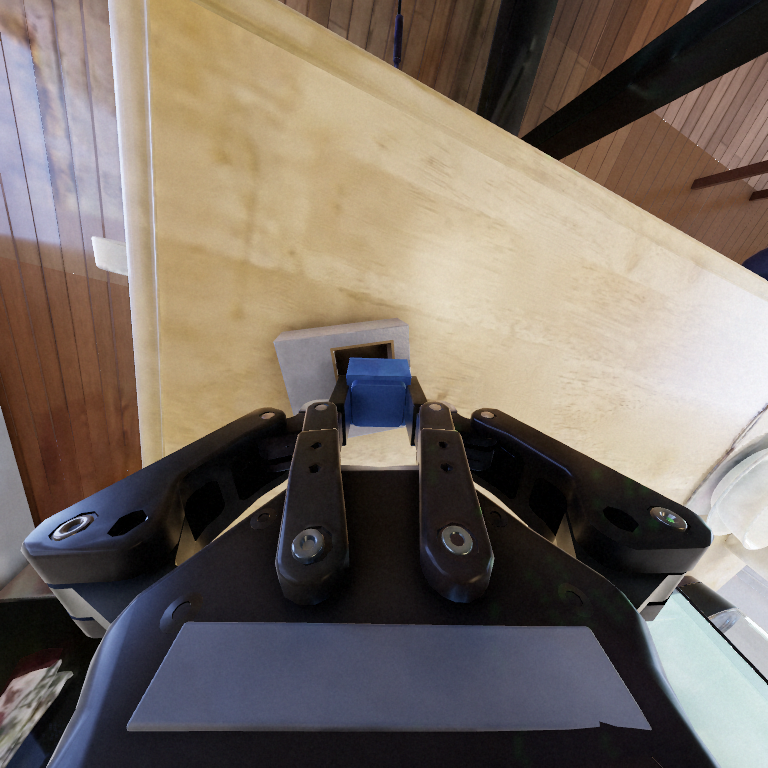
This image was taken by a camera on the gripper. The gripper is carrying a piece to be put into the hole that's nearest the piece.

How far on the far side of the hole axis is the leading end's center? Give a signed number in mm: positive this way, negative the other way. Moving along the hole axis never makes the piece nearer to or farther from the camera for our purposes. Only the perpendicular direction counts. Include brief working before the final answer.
Leading end at (377, 382), hole at (366, 373)
Gap along the axis ≈ 6.7 mm
Pushed straight in, it lands at (376, 378)
Its miss has a component of 8.3 px to the far side
Scale that way ≈ 1.53 px/mm
Offset = 8.3 / 1.53 = 5.4 mm
Final answer: 5.4
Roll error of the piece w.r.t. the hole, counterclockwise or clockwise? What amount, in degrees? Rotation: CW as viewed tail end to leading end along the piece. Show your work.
Across its leading end, its midline runs from (350, 381) to (404, 383)
Matched to the hole, that would run from (350, 384) to (405, 380)
So it's rolled about 7° clockwise
Final answer: clockwise, 7 degrees
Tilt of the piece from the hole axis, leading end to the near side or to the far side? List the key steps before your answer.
Leading end at (377, 382)
20 mm back along its center line: (378, 403)
If it were straight, that would be at (384, 397)
The difference has a component of 2.8 px to the far side
At about 1.71 px/mm, that's 2.8 / 1.71 = 1.6 mm
Its tail end leans asin(1.6 / 20) = 5° that way, so its leading end points to the near side
Final answer: near side
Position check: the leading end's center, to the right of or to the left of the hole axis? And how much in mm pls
right, 4.4 mm
